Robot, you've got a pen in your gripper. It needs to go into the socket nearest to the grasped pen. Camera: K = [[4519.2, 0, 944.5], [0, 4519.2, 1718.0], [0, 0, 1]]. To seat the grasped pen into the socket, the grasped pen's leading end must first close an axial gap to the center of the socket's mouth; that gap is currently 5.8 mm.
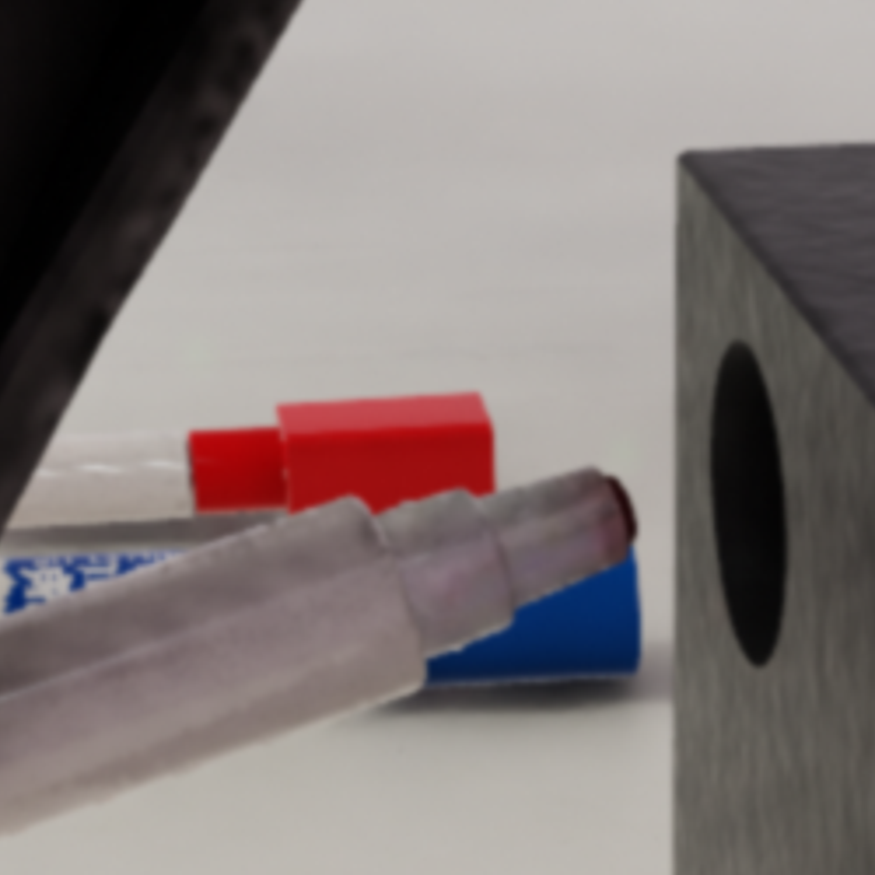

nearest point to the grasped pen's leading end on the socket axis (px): [631, 512]
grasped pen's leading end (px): [629, 506]
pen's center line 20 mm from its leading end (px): [243, 642]
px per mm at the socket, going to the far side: 4.7
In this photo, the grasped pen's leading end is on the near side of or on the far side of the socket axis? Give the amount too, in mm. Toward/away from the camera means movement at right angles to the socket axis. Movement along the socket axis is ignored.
0 mm
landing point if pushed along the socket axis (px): [744, 499]
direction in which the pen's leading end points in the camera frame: [0.91, -0.38, 0.19]
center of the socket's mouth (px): [747, 505]
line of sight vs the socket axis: 76.8°
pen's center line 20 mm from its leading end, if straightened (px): [216, 531]
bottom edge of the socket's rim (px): [758, 667]
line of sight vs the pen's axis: 77.3°
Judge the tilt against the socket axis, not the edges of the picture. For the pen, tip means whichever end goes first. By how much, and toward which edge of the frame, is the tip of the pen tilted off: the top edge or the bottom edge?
15.1° toward the top edge
